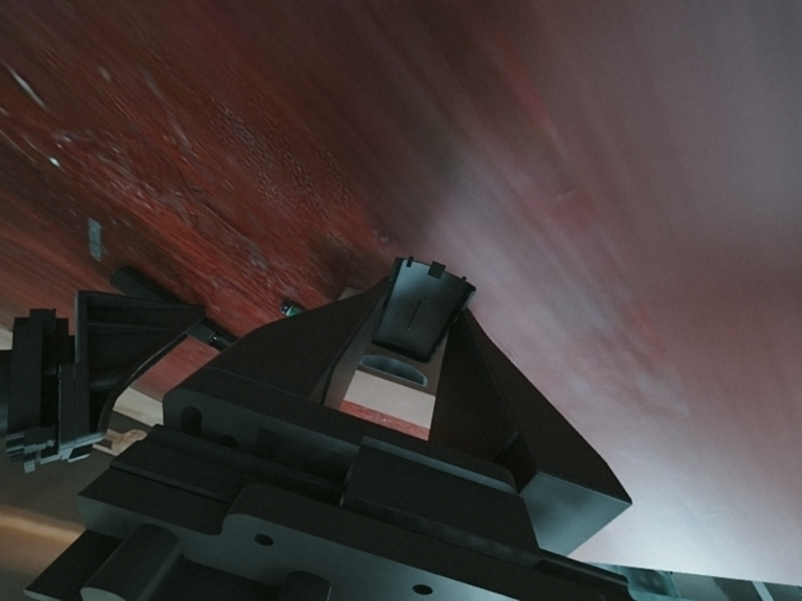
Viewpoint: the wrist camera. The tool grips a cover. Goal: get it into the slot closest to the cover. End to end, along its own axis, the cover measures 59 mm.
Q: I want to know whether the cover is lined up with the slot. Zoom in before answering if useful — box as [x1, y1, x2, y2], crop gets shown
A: [320, 230, 500, 410]
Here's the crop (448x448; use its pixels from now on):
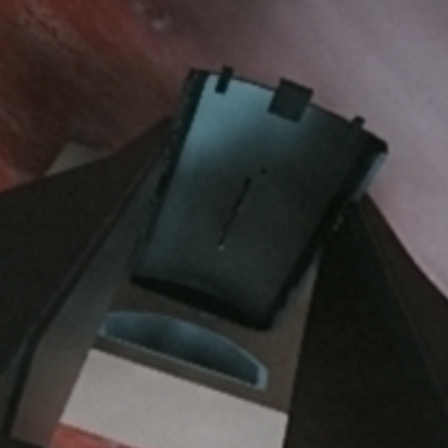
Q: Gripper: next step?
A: Swing the cover's back end 3° left and 2° to the near side, pivoting on its leading end. Shift the cover 2.0 mm to the near side. Then guide it straight in.
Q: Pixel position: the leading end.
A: (198, 300)
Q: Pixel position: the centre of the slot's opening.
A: (183, 341)
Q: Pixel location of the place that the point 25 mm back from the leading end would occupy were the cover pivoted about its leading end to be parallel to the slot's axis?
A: (225, 227)
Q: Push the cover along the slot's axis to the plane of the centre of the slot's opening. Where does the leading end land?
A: (186, 335)
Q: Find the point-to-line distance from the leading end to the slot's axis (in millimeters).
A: 2.0
